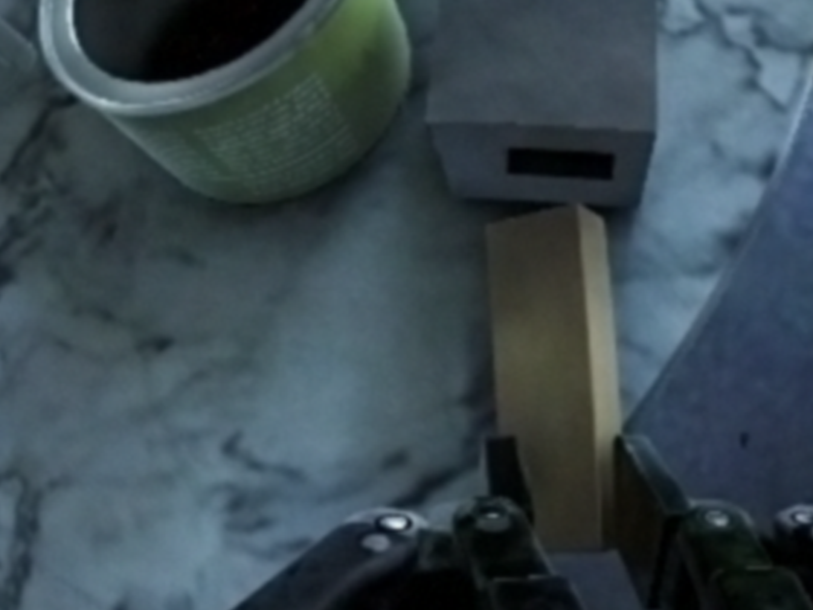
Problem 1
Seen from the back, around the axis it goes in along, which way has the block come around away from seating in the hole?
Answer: Counterclockwise
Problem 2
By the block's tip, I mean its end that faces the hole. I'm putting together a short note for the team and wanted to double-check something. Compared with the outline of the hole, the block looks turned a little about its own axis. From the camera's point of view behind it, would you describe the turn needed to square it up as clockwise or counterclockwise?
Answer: Clockwise
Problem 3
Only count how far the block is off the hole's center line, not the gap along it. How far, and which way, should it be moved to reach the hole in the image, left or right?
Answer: 2.5 mm right
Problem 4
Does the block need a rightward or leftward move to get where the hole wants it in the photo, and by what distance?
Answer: Rightward, 2.5 mm
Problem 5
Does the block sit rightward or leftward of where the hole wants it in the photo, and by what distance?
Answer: Leftward, 2.5 mm
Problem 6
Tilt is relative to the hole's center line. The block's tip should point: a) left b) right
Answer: b
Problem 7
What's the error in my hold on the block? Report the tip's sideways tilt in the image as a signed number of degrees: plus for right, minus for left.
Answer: -8°
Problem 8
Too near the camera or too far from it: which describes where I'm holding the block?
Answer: Too far from it.
